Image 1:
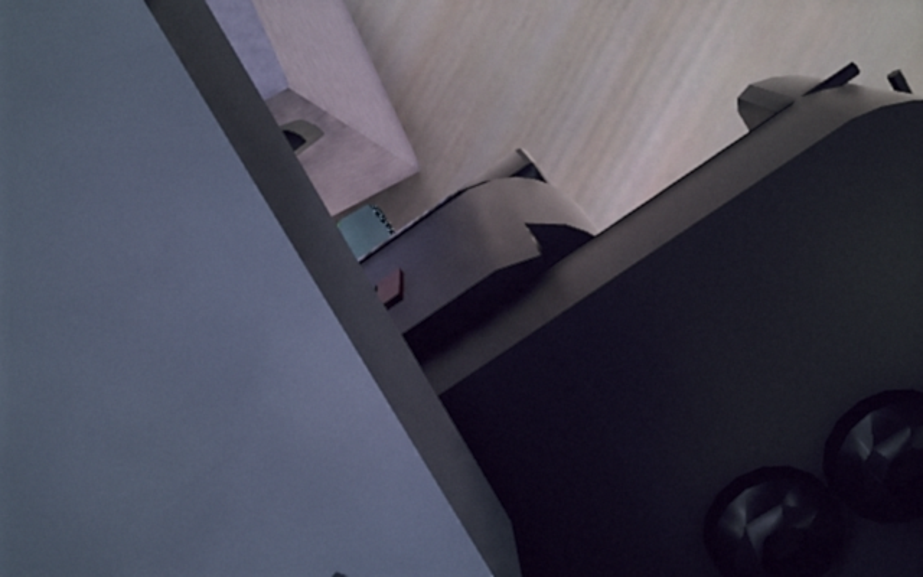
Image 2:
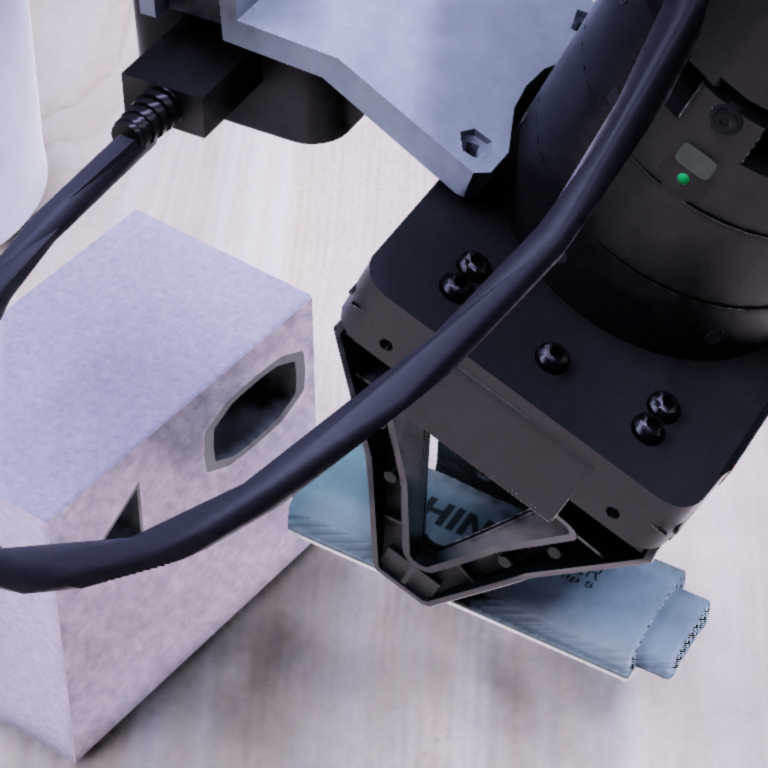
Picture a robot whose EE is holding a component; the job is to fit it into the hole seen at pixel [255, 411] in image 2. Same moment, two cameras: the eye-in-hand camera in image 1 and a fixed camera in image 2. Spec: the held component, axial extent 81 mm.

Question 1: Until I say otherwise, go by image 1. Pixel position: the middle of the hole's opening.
(222, 174)
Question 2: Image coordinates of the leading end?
(315, 247)
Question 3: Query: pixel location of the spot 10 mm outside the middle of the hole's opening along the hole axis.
(249, 235)
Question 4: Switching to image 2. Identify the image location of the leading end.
(318, 483)
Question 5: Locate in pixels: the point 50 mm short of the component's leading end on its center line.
(543, 578)
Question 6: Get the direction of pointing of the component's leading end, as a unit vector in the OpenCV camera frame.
[-0.88, -0.35, 0.33]
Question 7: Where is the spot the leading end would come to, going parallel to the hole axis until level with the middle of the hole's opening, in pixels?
(269, 458)
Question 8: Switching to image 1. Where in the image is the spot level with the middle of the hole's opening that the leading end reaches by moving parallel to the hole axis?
(285, 179)
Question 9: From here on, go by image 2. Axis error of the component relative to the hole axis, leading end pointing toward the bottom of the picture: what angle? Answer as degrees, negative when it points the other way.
5
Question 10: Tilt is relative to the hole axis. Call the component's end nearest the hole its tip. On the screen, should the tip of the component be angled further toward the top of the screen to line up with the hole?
Yes
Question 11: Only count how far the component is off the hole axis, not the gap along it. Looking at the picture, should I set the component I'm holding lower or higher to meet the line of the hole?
higher
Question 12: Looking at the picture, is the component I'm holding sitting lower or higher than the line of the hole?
lower
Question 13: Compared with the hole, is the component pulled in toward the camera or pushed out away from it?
Pushed out
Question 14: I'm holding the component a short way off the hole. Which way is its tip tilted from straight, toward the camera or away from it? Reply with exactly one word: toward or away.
toward
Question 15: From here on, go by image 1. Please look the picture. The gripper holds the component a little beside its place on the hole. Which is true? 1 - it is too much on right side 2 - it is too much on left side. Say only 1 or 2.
1
